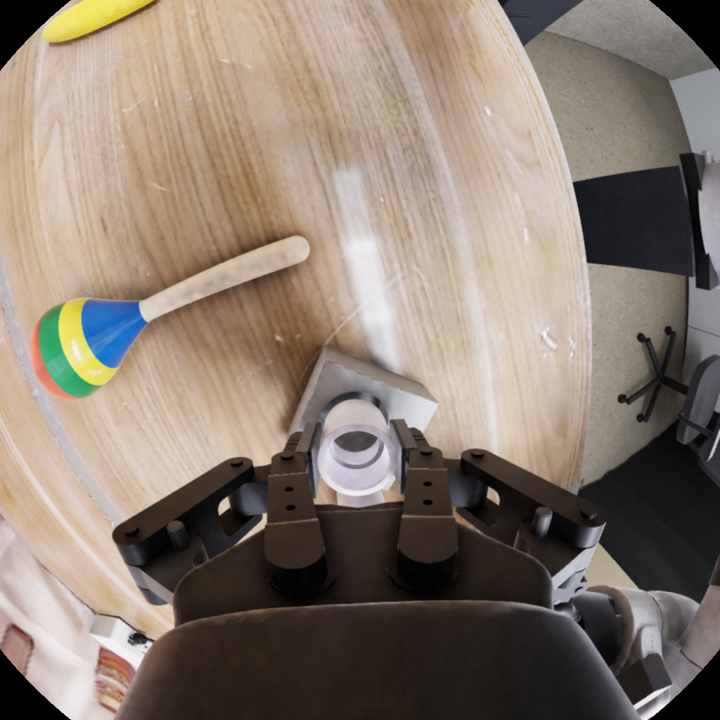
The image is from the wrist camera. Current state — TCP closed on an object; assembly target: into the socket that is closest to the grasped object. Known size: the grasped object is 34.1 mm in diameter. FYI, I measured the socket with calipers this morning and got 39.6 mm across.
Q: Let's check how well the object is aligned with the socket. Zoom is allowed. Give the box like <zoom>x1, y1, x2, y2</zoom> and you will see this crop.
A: <zoom>270, 360, 420, 510</zoom>
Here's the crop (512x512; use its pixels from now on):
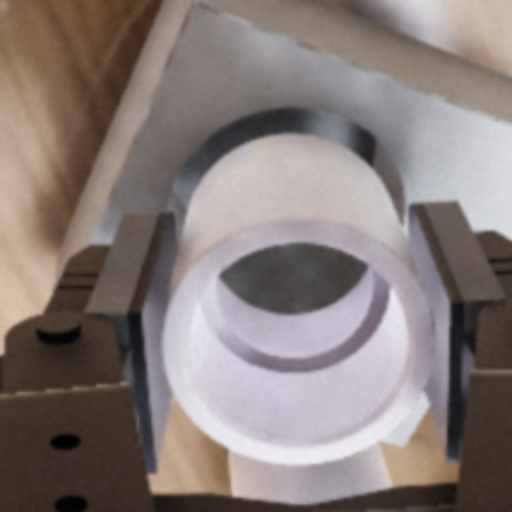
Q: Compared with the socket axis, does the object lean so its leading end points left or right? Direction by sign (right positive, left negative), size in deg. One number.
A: 3
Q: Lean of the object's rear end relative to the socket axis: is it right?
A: no
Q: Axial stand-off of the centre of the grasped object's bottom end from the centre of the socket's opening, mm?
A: 6 mm
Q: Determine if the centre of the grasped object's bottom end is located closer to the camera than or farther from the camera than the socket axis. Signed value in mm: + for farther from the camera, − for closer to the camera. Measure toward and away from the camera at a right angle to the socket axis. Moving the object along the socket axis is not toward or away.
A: 0
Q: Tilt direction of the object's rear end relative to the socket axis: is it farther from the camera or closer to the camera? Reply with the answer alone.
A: closer
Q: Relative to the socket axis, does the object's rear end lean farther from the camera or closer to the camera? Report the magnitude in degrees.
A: 12° closer
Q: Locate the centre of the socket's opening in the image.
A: (287, 217)
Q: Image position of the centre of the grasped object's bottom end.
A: (291, 234)
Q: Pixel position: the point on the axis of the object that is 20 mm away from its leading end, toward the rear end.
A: (294, 279)
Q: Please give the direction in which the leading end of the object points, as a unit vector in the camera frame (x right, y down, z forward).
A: [-0.04, -0.11, 0.99]
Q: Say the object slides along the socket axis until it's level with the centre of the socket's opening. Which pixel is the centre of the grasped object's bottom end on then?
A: (286, 218)
